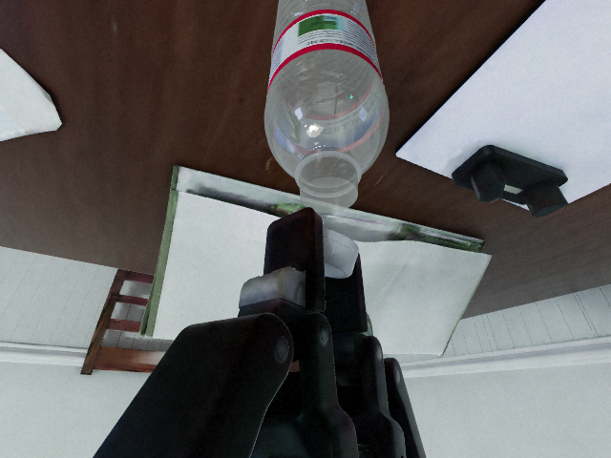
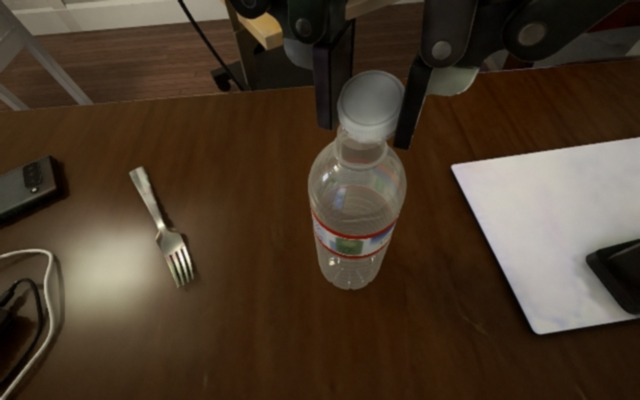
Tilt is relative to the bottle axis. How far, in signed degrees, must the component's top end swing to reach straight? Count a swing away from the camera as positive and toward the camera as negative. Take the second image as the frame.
+19.1°

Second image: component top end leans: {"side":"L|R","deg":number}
{"side":"L","deg":5.2}

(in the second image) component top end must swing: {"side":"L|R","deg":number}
{"side":"R","deg":5.2}

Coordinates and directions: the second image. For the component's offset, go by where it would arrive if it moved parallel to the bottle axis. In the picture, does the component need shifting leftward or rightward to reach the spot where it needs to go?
It needs shifting leftward.

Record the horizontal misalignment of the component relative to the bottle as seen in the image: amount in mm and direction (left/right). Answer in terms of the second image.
3.8 mm right

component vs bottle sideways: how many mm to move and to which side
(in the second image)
3.8 mm, left

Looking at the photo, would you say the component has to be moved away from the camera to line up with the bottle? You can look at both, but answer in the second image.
Yes

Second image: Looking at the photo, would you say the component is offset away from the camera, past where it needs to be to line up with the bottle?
No
